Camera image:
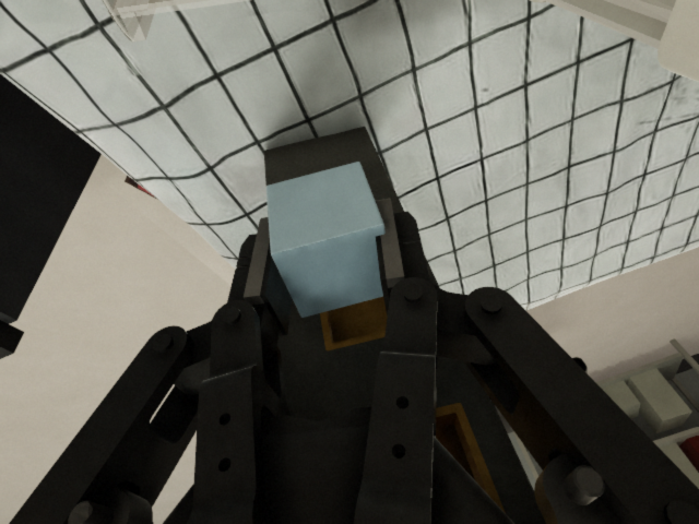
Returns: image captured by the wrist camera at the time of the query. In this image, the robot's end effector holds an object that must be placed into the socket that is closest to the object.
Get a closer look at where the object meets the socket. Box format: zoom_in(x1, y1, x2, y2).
zoom_in(260, 140, 510, 390)
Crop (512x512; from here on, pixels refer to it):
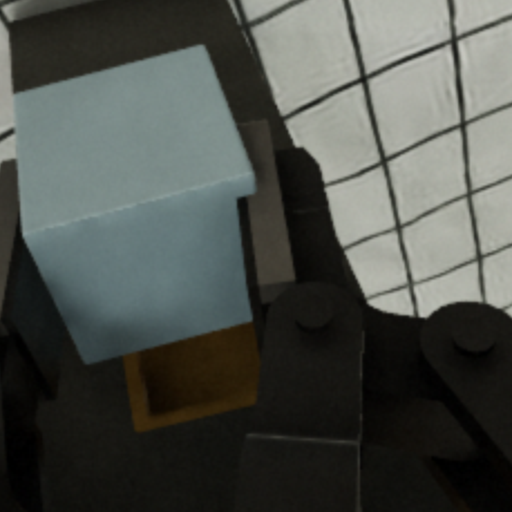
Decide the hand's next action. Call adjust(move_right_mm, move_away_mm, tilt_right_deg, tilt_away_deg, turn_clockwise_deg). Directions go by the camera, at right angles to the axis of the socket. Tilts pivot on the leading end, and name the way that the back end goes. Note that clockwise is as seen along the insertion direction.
adjust(8.8, 2.6, 2, 1, 0)
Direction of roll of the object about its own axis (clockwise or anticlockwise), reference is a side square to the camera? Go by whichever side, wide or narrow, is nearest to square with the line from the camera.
clockwise
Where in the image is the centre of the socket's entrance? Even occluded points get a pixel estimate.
[218, 322]
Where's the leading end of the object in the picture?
[163, 268]
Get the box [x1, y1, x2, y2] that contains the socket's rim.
[122, 240, 329, 417]
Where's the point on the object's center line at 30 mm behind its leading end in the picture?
[128, 152]
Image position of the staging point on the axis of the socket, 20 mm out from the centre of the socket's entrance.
[207, 261]
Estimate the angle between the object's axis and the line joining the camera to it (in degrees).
42 degrees
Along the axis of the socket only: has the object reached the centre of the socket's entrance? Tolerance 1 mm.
no
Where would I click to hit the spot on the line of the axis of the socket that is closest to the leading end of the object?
[205, 249]
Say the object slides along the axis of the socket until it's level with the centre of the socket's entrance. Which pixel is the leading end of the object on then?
[180, 339]
